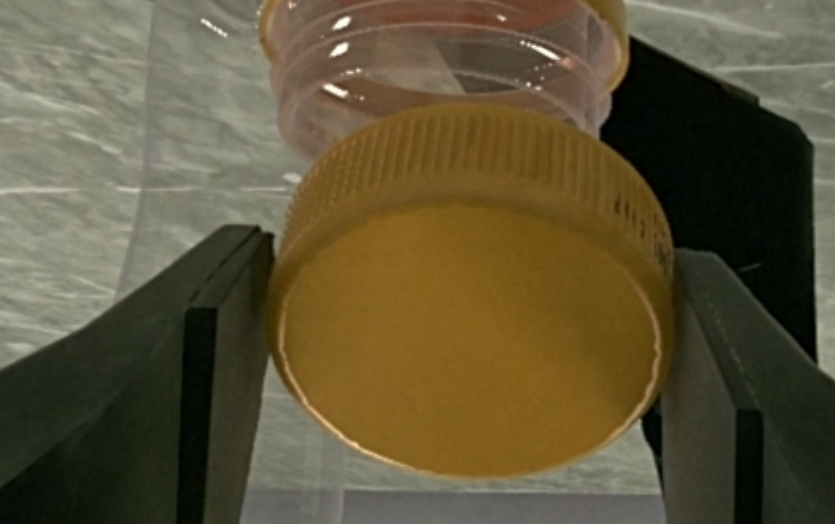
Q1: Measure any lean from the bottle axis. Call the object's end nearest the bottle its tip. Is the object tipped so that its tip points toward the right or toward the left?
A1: Its tip points toward the right.

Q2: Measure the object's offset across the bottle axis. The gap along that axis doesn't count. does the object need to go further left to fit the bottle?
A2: yes

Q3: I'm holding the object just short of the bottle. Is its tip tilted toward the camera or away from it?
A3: Away from the camera.

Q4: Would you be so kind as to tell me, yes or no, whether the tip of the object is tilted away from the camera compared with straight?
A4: Yes
